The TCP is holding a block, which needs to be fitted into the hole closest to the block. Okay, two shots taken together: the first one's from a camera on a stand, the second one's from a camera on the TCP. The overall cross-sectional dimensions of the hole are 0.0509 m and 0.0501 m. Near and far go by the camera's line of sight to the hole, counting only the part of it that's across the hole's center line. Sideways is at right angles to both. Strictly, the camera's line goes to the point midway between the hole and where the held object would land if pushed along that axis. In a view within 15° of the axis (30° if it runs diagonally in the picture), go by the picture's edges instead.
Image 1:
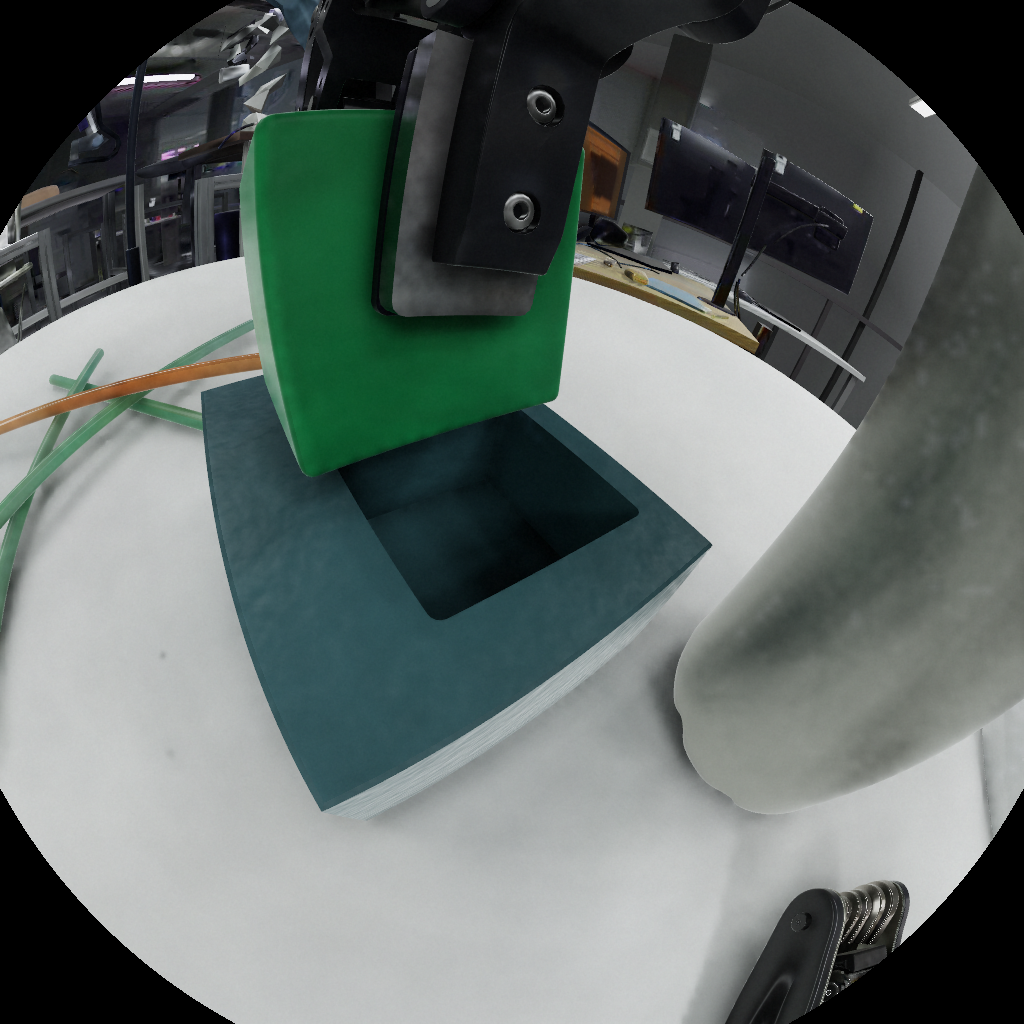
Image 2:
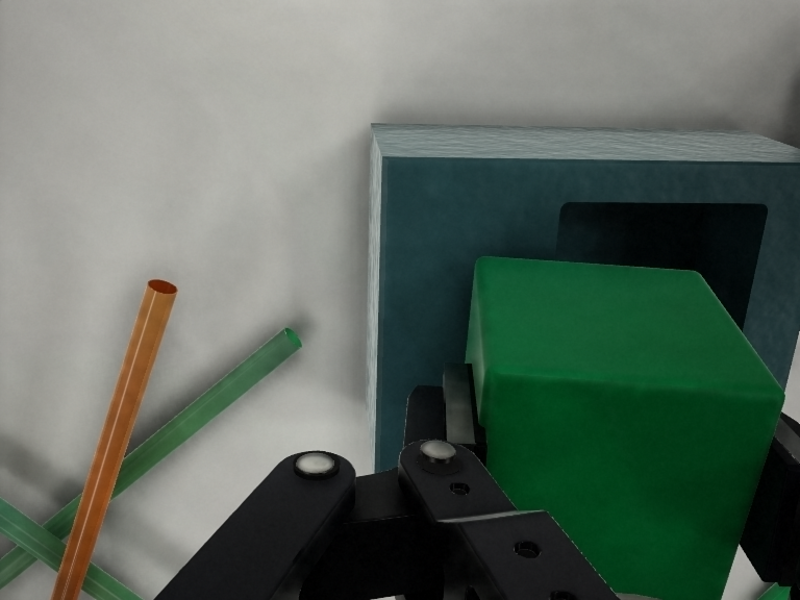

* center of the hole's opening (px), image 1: [479, 473]
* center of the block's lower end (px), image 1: [393, 388]
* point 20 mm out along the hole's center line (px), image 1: [497, 386]
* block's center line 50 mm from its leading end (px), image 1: [386, 146]
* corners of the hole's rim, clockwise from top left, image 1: [320, 438], [504, 396], [642, 512], [434, 624]
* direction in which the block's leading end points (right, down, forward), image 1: [-0.06, 0.76, 0.65]
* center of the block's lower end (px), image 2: [571, 359]
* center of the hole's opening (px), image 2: [650, 304]
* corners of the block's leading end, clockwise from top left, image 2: [476, 253], [700, 268], [655, 453], [456, 438]
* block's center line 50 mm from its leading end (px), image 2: [611, 502]
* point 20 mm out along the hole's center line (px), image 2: [685, 339]
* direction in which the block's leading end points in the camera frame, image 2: [0.05, -0.44, 0.90]
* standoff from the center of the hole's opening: 10 mm
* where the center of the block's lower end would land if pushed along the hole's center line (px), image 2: [558, 340]
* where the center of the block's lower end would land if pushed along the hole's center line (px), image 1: [392, 428]

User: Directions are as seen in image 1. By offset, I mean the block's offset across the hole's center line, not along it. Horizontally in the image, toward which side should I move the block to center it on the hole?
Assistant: The right.

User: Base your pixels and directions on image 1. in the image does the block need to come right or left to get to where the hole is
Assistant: right

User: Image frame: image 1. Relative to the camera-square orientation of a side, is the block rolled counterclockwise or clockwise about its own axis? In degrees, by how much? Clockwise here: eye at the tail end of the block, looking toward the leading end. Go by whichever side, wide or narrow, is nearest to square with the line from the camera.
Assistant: counterclockwise, 21 degrees

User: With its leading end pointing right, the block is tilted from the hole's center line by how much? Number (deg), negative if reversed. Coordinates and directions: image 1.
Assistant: 8

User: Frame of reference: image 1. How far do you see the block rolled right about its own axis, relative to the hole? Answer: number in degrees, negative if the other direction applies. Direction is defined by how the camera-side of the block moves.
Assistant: -1

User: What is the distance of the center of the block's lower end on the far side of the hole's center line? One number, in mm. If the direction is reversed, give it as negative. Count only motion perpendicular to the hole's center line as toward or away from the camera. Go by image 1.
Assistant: 13

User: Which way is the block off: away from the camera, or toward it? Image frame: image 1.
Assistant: away

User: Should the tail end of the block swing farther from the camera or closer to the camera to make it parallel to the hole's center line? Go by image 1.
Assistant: closer

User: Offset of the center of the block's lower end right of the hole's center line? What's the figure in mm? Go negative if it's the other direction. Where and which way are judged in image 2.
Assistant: -22

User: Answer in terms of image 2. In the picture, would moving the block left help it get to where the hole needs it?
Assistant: No
